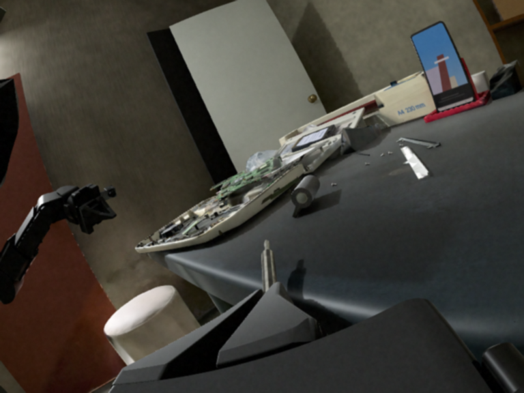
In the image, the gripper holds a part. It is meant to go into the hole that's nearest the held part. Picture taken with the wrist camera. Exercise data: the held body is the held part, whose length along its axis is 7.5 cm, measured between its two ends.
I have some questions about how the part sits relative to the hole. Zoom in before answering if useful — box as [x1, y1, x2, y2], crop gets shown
[220, 170, 320, 270]
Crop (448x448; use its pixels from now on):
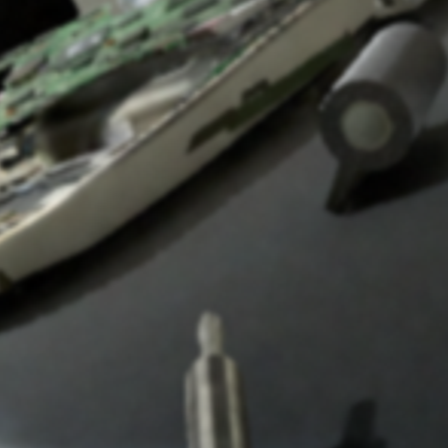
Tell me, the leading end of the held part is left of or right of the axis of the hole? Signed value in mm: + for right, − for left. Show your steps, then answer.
Leading end at (209, 315), hole at (365, 126)
Gap along the axis ≈ 82.6 mm
Pushed straight in, it lands at (346, 126)
Its miss has a component of 18.9 px left
Scale that way ≈ 5.02 px/mm
Offset = 18.9 / 5.02 = 3.8 mm
Answer: -3.8
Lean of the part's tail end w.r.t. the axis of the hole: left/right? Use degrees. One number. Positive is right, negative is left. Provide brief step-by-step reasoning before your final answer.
Leading end at (209, 315)
20 mm back along its center line: (216, 402)
If it were straight, that would be at (155, 388)
The difference has a component of 58.2 px right
At about 7.96 px/mm, that's 58.2 / 7.96 = 7.3 mm
Its tail end leans asin(7.3 / 20) = 21° that way, so its leading end points left
Answer: 21
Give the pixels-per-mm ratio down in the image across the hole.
4.9
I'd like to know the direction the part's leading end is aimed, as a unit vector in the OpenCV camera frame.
[-0.03, -0.38, 0.93]
